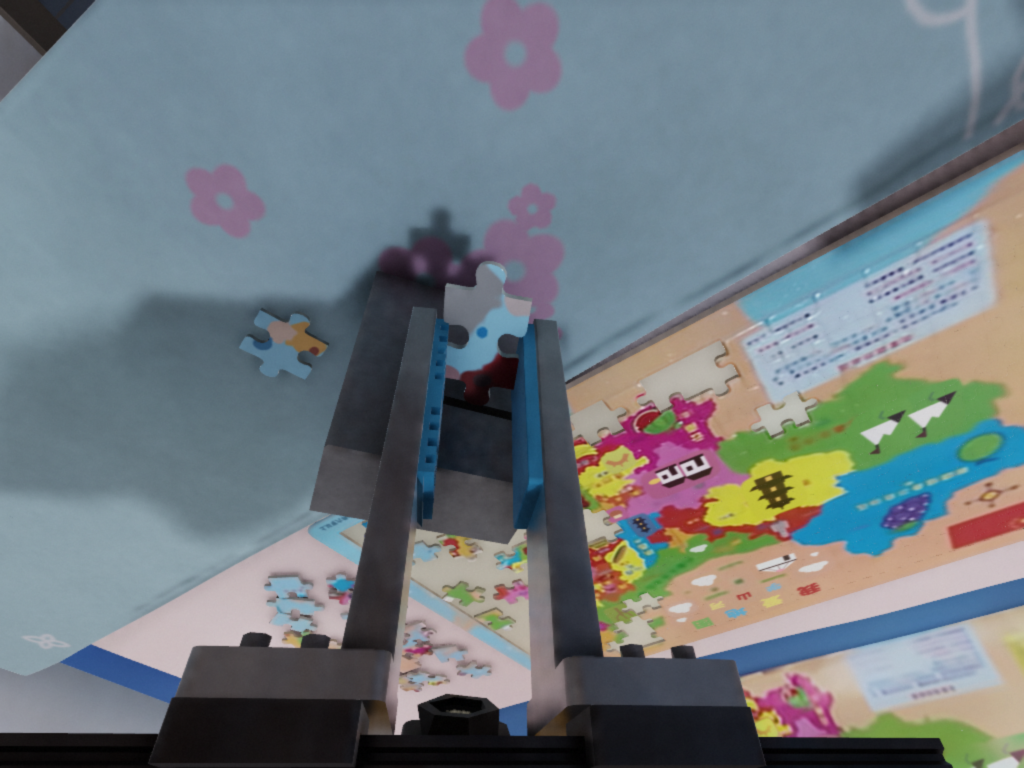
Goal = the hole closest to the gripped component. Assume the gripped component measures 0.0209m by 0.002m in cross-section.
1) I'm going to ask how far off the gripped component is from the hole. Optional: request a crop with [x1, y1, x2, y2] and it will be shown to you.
[390, 230, 630, 470]
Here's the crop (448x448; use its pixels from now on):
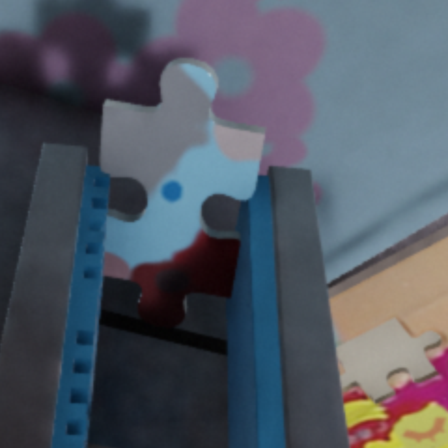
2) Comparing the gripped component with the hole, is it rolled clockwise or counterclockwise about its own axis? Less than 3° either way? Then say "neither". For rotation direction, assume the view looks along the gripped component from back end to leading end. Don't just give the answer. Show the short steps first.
Across its leading end, its midline runs from (139,320) to (180,327)
Matched to the hole, that would run from (139,322) to (180,325)
So it's rolled about 11° clockwise
=> clockwise
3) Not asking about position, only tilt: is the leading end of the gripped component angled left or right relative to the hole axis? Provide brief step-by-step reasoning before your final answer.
Leading end at (160,323)
30 mm back along its center line: (181,146)
If it were straight, that would be at (234,161)
The difference has a component of 54.5 px left
At about 7.69 px/mm, that's 54.5 / 7.69 = 7.1 mm
Its back end leans asin(7.1 / 30) = 14° that way, so its leading end points right
=> right
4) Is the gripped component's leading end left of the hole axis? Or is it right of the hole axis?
left
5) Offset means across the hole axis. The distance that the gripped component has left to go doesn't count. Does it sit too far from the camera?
No.
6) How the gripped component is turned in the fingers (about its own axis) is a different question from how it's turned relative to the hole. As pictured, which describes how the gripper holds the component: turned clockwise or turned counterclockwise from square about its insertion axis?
It's held turned clockwise from square.
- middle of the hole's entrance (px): (164,332)
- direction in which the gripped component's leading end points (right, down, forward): [-0.13, 0.79, 0.60]
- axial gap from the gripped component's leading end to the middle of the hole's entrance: 3.1 mm
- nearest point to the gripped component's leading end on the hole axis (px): (171,318)
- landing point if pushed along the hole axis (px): (153,338)
